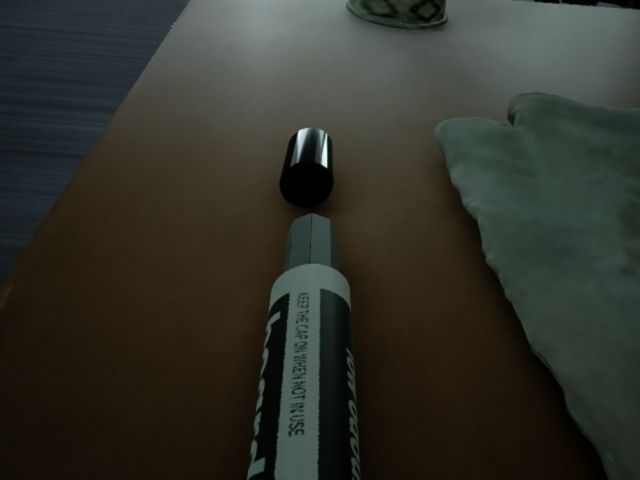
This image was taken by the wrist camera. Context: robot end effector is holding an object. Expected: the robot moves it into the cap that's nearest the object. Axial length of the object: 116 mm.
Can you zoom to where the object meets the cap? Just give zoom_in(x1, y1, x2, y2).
zoom_in(170, 50, 450, 330)
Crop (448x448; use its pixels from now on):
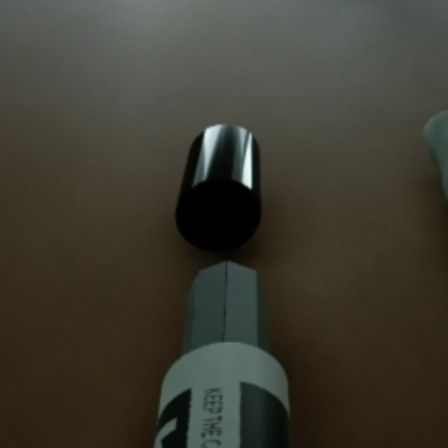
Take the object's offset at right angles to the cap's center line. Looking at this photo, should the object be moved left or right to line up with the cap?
It should be moved left.
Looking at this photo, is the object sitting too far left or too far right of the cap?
It's sitting too far right.
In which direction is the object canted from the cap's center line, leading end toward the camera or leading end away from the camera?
Away
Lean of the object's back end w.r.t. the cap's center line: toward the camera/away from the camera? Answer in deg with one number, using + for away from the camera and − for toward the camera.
-5.1
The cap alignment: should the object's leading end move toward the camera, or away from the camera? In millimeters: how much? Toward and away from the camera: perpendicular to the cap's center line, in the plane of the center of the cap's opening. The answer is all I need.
Away, 2 mm
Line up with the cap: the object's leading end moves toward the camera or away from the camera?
Away
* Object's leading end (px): [228, 294]
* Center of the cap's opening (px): [218, 217]
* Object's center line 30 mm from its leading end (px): [223, 414]
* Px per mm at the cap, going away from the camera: 4.2
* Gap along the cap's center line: 27 mm
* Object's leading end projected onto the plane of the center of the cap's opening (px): [234, 210]
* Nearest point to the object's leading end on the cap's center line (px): [209, 302]
